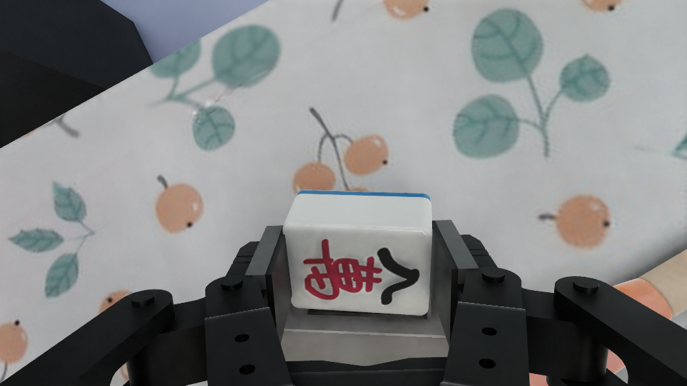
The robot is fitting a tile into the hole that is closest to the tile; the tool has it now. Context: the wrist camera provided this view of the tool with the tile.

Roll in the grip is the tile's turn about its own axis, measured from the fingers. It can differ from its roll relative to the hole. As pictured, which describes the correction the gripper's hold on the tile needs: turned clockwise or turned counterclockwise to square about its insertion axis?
It needs to be turned counterclockwise.
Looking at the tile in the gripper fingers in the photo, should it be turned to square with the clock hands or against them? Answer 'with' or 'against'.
against
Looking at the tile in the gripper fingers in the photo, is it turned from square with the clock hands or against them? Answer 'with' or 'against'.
with
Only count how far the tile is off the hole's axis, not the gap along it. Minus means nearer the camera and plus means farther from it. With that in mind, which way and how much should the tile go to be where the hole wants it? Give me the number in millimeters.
+1.5 mm
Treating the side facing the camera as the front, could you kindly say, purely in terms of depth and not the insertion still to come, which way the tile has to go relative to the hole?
Toward the back
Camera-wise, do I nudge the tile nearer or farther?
farther
